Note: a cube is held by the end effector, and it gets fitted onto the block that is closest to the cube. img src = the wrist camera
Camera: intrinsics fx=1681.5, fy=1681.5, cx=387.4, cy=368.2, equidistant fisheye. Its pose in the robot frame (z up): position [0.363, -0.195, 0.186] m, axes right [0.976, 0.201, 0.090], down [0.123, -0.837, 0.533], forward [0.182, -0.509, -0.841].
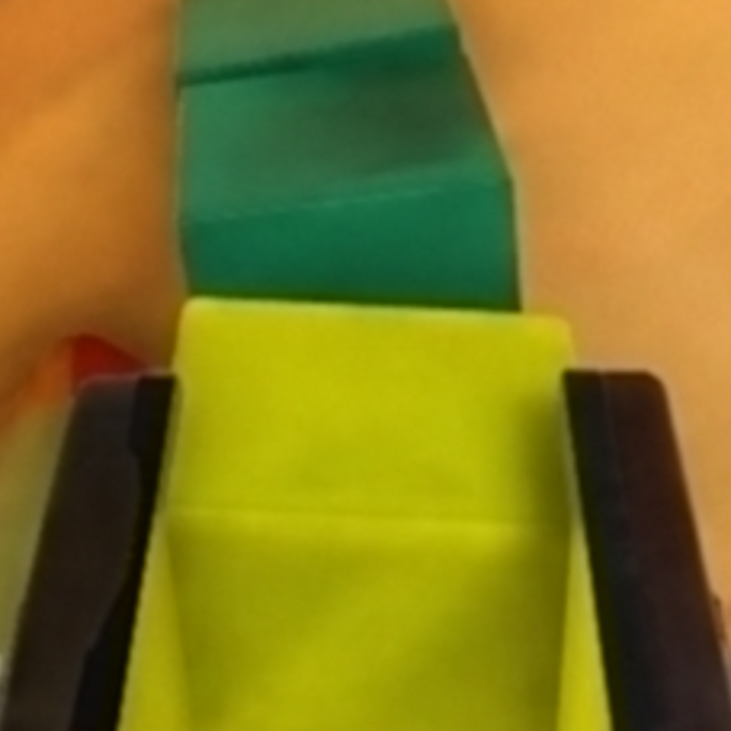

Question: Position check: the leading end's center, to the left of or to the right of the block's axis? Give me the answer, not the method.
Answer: Left
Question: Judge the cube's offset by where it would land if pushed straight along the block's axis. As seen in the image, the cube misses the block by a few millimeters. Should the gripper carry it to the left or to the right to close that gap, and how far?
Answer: To the right, 1 mm
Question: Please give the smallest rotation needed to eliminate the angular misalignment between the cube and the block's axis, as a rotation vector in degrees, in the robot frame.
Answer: [-2, 5, 0]
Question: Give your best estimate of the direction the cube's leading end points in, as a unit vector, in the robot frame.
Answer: [0.09, 0.03, -1.00]
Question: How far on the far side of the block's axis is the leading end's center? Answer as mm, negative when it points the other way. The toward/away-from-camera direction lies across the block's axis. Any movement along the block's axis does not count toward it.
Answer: -1
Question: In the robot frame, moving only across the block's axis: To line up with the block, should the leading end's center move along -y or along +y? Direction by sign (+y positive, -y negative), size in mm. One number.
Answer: 0
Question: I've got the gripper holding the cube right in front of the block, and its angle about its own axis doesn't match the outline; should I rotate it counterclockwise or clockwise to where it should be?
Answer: Rotate it 8° counterclockwise.
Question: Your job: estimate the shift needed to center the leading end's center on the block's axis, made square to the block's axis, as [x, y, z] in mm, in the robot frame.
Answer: [0.9, -0.2, 0.0]
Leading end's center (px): (369, 458)
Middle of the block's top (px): (361, 343)
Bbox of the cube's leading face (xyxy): [184, 293, 571, 602]
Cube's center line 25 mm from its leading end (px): (365, 674)
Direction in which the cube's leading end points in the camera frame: [0.00, -0.55, 0.84]
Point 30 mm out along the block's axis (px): (393, 554)
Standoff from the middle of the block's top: 18 mm
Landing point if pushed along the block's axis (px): (352, 340)
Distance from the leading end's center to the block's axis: 1 mm
